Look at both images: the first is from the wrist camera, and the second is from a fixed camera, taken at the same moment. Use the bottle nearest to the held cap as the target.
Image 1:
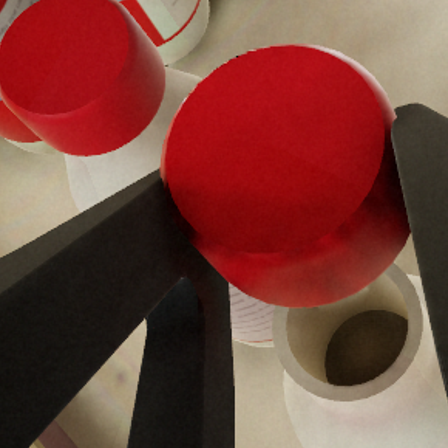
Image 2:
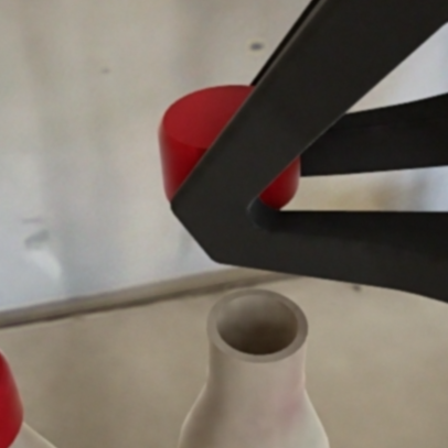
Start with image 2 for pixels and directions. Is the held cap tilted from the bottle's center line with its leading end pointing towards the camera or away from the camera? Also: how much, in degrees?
1° away
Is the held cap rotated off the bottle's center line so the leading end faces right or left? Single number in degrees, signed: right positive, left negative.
3
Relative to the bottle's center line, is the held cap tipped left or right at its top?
Left
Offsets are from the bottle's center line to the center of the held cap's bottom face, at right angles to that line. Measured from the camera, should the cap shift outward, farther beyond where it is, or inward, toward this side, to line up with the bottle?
Inward
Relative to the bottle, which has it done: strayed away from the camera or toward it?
away
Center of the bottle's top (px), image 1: (346, 322)
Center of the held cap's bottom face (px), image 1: (307, 196)
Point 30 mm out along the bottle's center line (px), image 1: (303, 265)
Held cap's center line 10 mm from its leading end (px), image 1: (284, 161)
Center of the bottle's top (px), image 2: (256, 323)
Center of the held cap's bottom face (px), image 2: (230, 181)
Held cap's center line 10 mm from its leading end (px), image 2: (227, 136)
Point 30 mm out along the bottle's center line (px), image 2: (260, 210)
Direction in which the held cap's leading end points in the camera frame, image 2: [0.13, 0.79, 0.60]
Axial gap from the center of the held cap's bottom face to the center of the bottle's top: 33.6 mm
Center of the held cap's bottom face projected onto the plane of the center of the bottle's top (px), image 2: (231, 309)
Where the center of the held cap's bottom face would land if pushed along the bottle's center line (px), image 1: (354, 274)
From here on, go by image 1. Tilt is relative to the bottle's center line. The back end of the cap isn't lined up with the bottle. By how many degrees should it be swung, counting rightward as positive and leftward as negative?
+2°
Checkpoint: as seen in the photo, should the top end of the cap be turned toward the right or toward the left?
right
